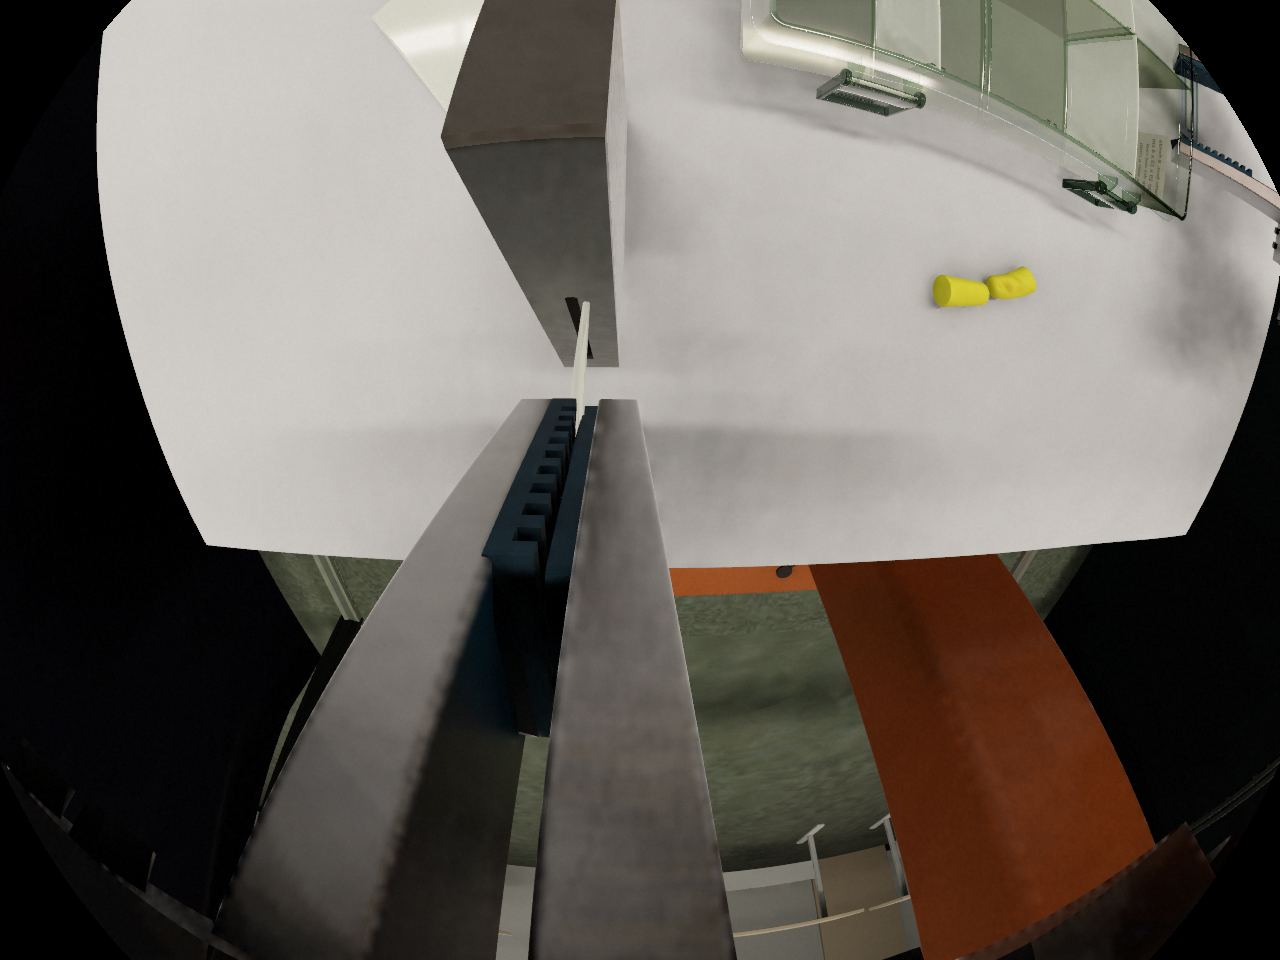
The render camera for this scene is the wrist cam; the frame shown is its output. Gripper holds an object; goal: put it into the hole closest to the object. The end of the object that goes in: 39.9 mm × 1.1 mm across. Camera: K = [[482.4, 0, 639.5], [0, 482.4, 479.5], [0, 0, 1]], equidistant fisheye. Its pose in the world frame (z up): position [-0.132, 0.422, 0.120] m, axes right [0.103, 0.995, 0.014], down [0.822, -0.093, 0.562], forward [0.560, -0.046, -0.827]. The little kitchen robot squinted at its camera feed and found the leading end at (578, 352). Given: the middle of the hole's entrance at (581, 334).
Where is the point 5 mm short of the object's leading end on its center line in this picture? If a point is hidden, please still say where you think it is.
(576, 377)

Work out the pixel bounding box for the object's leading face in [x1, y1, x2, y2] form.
[570, 301, 588, 387]

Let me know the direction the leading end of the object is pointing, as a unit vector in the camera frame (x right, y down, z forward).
[0.01, -0.99, 0.15]

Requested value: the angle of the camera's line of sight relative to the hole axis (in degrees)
73°

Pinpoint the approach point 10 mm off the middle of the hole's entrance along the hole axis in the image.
(580, 382)

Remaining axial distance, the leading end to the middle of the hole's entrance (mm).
5.1 mm

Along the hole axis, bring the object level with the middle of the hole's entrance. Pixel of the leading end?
(579, 327)

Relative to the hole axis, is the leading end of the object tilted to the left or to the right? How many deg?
Right, 1°

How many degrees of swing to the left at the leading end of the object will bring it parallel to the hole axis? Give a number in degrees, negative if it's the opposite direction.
+1

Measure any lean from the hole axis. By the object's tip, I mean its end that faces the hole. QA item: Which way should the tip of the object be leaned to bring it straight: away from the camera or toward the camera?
The tip should be leaned 9° toward the camera.

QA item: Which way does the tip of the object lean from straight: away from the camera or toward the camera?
The tip leans 9° away from the camera.

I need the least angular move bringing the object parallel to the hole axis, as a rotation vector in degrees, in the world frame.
[1, 9, 0]

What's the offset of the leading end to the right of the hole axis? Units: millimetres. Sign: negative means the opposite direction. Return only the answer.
-0.6

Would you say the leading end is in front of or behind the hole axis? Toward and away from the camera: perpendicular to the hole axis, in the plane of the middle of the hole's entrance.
In front

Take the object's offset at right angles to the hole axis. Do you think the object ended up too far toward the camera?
Yes

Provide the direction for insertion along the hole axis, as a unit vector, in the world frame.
[-0.82, 0.11, -0.56]

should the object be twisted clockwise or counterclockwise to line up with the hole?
counterclockwise

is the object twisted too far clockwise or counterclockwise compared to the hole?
clockwise
